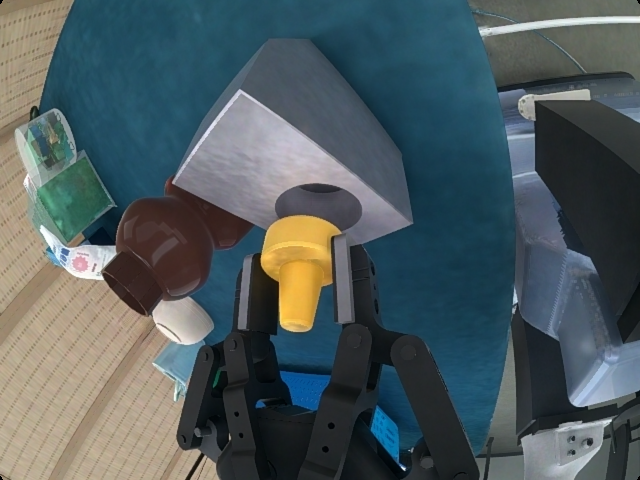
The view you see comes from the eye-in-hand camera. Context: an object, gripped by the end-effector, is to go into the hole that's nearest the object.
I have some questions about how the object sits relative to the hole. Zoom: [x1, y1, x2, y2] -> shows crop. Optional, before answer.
[220, 130, 430, 340]
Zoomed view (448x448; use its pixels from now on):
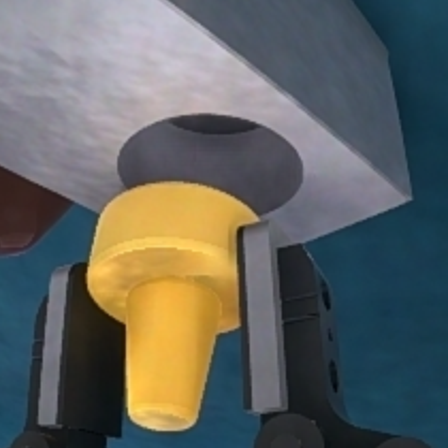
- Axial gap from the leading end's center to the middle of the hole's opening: 6.0 mm
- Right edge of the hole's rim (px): (302, 182)
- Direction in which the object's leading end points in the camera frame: [0.06, -0.80, 0.60]
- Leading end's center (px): (181, 234)
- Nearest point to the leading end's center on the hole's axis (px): (208, 198)
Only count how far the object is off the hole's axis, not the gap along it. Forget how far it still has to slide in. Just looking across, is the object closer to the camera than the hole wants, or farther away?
farther away
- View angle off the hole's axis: 55°
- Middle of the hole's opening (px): (210, 175)
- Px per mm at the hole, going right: 4.7
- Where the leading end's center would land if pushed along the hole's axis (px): (183, 212)
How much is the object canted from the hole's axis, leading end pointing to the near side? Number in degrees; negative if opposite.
-8
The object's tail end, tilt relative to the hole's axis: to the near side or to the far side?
Near side
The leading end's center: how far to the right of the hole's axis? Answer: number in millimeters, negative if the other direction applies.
-5.3
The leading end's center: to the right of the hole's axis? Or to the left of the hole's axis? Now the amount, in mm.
Left, 5.3 mm
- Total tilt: 8°
